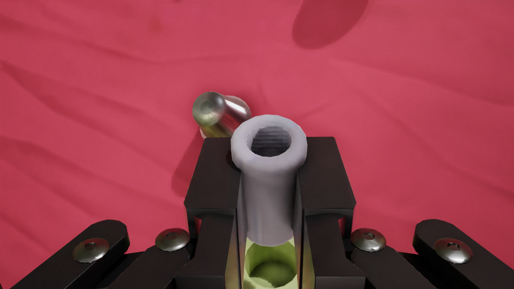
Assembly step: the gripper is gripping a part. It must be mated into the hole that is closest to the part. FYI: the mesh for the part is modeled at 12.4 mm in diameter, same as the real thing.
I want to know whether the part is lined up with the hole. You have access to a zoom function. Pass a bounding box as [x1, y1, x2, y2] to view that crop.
[140, 29, 400, 289]
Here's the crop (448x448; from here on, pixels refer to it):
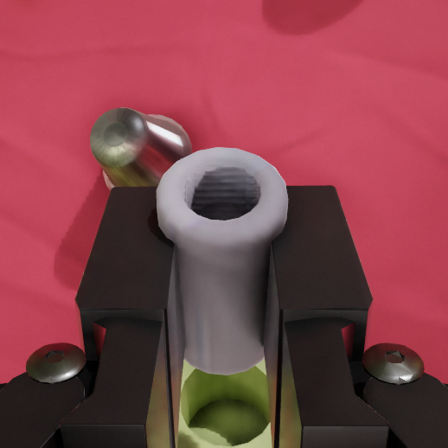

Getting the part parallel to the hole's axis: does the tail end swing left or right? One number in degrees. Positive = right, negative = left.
-1

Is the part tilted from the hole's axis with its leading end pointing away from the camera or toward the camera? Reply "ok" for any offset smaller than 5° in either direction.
ok

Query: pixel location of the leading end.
(223, 330)

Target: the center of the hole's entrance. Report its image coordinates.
(227, 400)

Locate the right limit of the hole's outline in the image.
(275, 398)

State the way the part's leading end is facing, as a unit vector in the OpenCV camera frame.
[0.03, 0.66, 0.75]

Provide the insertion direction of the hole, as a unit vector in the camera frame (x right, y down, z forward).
[0.04, 0.65, 0.76]

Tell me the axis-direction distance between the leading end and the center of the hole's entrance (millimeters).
22.0 mm

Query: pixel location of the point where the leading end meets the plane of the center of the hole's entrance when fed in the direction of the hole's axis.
(226, 412)

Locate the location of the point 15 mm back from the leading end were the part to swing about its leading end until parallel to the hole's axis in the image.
(220, 254)

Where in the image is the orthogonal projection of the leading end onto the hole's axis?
(224, 317)

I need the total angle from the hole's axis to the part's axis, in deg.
1°
